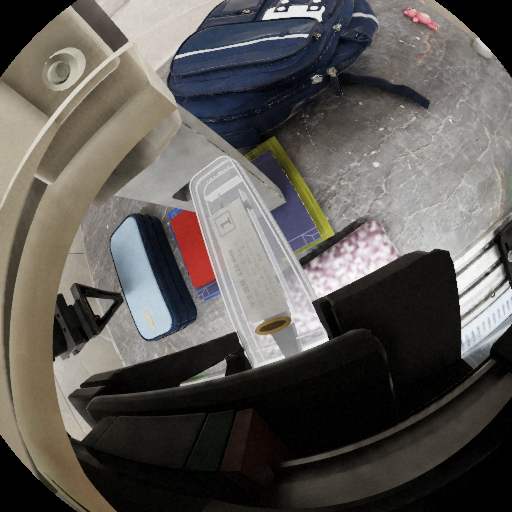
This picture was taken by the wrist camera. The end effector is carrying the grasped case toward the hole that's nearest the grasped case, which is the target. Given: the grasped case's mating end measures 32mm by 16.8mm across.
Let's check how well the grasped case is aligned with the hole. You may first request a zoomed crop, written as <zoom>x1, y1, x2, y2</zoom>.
<zoom>60, 100, 340, 380</zoom>
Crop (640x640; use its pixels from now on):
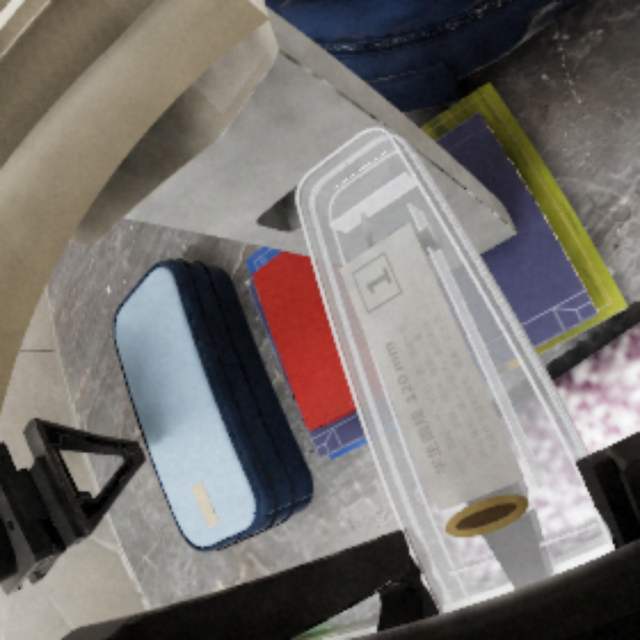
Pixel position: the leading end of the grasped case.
(348, 159)
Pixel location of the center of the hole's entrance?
(313, 196)
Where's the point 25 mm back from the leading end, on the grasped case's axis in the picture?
(381, 237)
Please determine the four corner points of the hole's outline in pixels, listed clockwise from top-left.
(251, 223), (340, 151), (376, 171), (292, 234)
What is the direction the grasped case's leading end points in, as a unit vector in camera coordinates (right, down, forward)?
[-0.40, -0.90, 0.18]
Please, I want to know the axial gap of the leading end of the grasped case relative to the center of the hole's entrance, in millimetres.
1
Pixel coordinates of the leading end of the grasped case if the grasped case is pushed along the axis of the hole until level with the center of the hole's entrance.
(346, 155)
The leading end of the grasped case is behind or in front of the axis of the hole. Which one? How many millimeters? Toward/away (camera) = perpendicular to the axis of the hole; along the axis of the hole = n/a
13 mm in front
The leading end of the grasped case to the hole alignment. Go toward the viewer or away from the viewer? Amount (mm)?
13 mm away
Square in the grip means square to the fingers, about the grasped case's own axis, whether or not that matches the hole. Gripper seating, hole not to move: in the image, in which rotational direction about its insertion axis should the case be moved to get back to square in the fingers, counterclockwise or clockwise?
Clockwise
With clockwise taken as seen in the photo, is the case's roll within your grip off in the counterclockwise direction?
Yes
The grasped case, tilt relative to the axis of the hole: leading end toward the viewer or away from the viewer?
away
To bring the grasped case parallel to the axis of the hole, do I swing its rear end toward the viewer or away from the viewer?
away
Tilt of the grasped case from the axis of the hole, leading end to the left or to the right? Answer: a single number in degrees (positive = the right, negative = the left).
1.2
